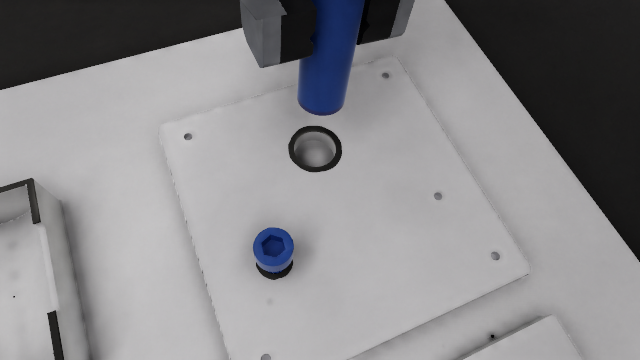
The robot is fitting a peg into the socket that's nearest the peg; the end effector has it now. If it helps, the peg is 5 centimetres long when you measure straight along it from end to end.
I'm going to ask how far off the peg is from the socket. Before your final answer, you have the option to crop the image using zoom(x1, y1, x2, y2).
zoom(200, 0, 440, 240)
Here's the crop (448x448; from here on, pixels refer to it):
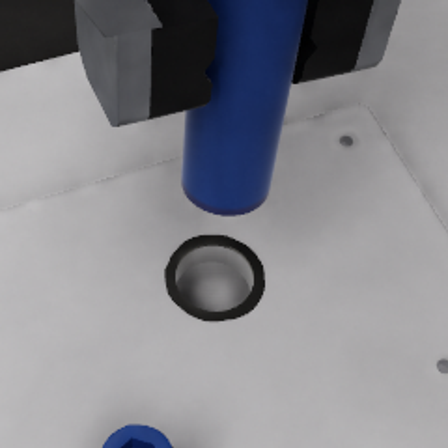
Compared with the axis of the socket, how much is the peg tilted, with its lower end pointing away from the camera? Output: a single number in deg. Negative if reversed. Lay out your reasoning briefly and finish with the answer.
If it were straight, the peg would be seen about 37° from end-on
It's seen about 43° from end-on
Its top leans 43 - 37 = 6° farther from the camera, so its lower end points closer to the camera
Final answer: -6
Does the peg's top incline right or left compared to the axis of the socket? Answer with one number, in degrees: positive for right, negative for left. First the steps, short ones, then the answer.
Lower end at (225, 183)
30 mm back along its center line: (243, 44)
If it were straight, that would be at (240, 60)
The difference has a component of 2.1 px right
At about 6.75 px/mm, that's 2.1 / 6.75 = 0.3 mm
Its top leans asin(0.3 / 30) = 1° that way, so its lower end points left
Final answer: 1
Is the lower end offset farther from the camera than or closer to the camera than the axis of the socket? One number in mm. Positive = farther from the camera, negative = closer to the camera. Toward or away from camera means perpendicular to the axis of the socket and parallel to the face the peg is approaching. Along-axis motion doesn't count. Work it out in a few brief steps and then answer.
Lower end at (225, 183), socket at (214, 276)
Gap along the axis ≈ 33.1 mm
Pushed straight in, it lands at (214, 275)
Its miss has a component of 0.8 px farther from the camera
Scale that way ≈ 3.97 px/mm
Offset = 0.8 / 3.97 = 0.2 mm
Final answer: 0.2
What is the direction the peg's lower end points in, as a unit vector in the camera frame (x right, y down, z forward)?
[-0.09, 0.53, 0.84]
